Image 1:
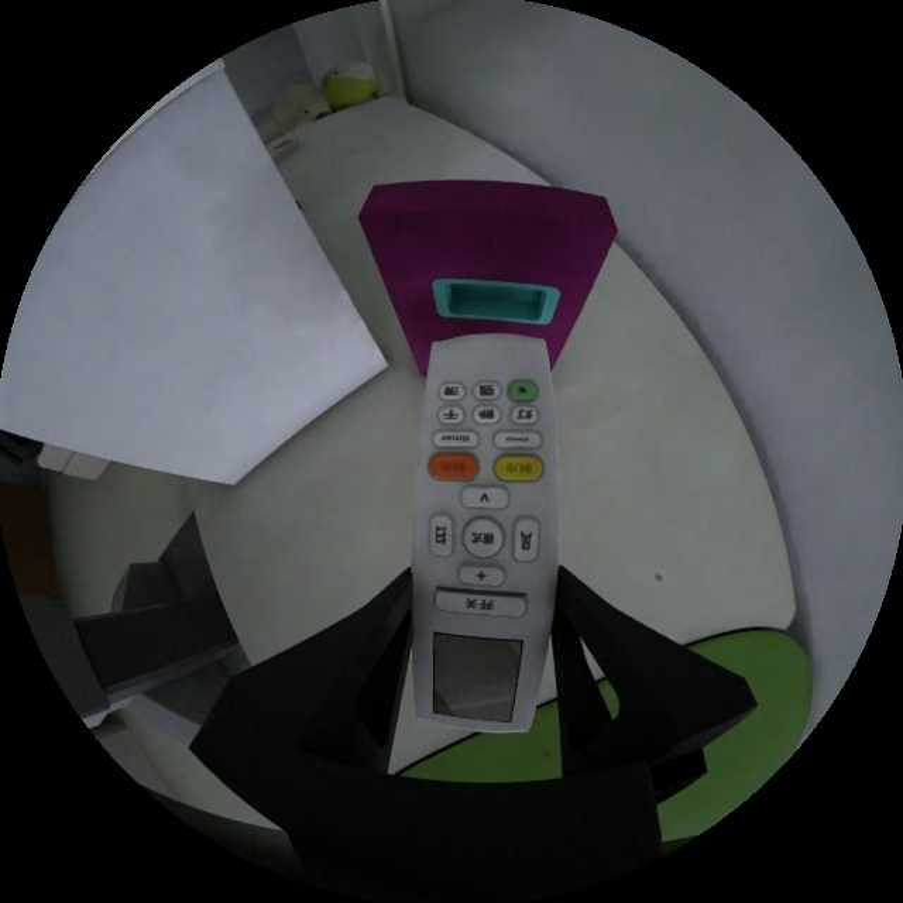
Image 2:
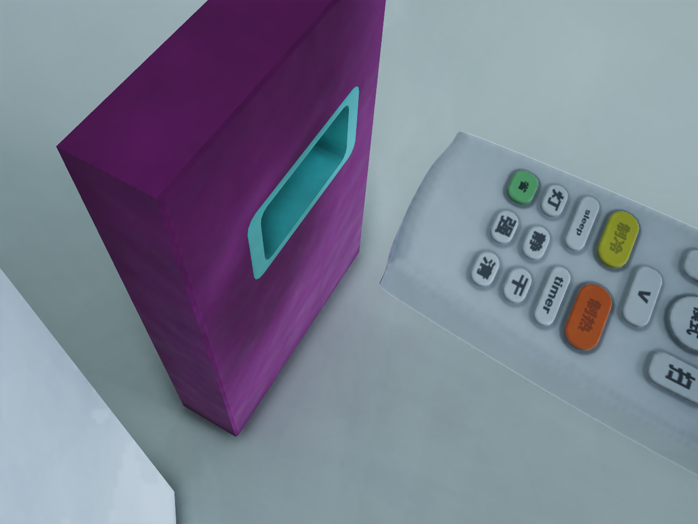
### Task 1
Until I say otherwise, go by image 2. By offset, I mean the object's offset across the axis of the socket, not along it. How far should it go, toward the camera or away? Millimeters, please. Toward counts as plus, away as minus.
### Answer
-11.1 mm
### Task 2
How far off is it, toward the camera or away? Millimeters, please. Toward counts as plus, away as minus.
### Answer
+11.1 mm
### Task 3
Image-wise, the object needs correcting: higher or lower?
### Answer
Lower
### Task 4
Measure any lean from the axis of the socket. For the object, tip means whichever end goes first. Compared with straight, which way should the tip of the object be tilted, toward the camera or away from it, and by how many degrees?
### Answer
Away from the camera, 8.5°
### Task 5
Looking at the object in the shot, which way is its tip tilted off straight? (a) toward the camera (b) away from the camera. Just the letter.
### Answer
a
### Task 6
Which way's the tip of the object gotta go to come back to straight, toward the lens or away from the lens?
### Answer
Away
